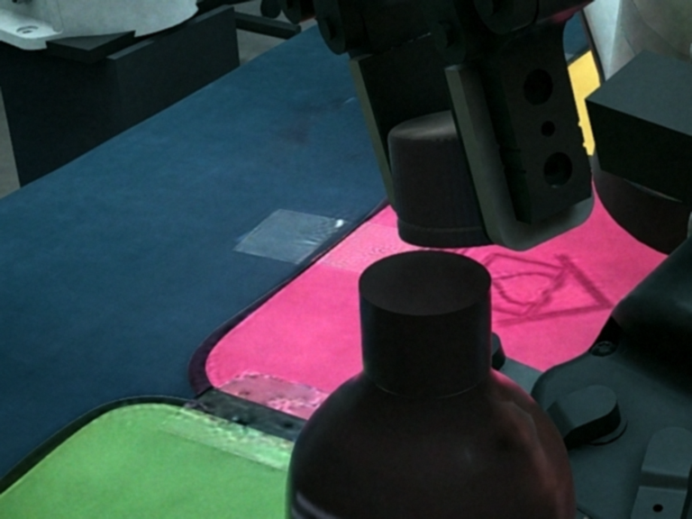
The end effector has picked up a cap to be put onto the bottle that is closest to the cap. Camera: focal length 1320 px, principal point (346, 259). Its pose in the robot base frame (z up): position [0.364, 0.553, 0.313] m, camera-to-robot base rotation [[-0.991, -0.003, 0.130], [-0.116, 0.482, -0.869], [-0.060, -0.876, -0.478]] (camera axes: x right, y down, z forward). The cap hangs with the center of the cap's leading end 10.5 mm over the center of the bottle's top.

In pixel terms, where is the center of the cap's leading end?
(478, 228)
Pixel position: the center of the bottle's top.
(424, 280)
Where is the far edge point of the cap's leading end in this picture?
(478, 210)
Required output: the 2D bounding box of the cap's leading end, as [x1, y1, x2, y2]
[399, 208, 558, 251]
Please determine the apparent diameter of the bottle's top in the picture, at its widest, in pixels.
133 px
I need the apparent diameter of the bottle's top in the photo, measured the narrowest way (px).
65 px
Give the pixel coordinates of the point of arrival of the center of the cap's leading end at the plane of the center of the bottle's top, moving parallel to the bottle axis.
(478, 273)
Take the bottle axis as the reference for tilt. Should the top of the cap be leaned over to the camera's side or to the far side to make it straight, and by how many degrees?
To the camera's side, 13.2 degrees.
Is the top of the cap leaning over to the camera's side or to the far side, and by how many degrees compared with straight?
To the far side, 13.2 degrees.
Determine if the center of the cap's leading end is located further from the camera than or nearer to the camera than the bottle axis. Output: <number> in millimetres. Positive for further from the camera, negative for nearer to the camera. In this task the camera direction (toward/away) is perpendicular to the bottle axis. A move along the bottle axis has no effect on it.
3
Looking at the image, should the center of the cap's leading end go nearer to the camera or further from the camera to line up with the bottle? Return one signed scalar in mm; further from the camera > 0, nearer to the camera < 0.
-3
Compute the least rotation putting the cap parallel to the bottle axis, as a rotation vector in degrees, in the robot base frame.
[-13, -6, 0]
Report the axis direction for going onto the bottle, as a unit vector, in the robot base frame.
[0.00, 0.00, -1.00]
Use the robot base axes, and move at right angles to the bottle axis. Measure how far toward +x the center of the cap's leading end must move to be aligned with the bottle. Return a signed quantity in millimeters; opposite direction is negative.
11
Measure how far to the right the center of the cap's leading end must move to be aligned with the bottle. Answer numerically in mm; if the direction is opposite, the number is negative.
-11
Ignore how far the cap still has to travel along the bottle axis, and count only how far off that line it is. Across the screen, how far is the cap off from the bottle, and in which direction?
11 mm to the right
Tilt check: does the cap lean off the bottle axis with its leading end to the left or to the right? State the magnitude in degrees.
right, 5.6°
